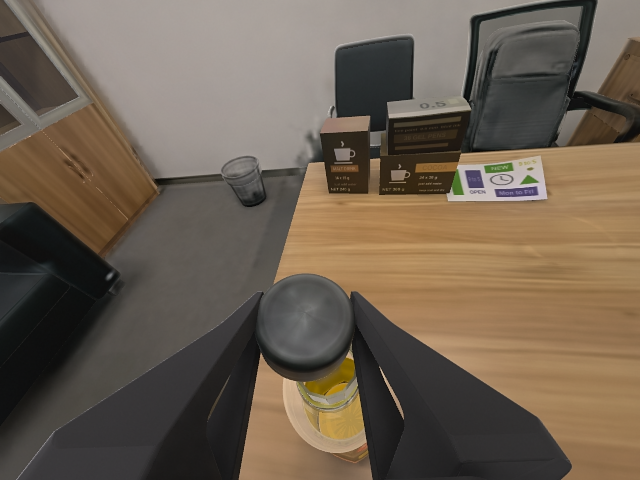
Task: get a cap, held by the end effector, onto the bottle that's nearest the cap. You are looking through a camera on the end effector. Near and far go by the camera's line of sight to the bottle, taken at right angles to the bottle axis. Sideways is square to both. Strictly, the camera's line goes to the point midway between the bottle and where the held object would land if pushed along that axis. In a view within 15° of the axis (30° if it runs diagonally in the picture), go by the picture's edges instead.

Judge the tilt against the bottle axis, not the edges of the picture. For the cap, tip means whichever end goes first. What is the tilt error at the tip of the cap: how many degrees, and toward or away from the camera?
5° away from the camera
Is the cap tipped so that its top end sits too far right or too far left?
right
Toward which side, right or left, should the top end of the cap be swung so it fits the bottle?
left
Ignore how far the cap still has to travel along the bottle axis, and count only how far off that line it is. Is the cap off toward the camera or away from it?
away
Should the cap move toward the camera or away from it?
toward
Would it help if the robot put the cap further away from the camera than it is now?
No
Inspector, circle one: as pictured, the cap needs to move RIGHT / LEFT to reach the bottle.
Right
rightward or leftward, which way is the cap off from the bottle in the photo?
leftward
